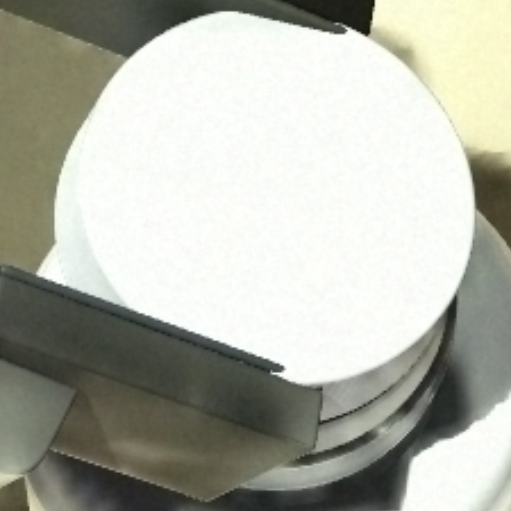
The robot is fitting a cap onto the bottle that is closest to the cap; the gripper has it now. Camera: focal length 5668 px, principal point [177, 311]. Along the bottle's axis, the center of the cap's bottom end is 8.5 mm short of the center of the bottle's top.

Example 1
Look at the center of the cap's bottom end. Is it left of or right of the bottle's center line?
Left
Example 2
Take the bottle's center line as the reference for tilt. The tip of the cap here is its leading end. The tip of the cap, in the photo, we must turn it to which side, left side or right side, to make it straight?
right
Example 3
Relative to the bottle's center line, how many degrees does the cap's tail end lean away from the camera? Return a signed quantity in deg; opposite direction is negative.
-3
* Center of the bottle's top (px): [274, 271]
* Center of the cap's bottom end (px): [254, 236]
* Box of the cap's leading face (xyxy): [54, 48, 450, 427]
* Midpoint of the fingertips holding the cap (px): [311, 247]
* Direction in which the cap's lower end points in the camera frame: [-0.20, 0.36, 0.91]
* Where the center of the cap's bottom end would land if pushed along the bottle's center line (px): [256, 271]
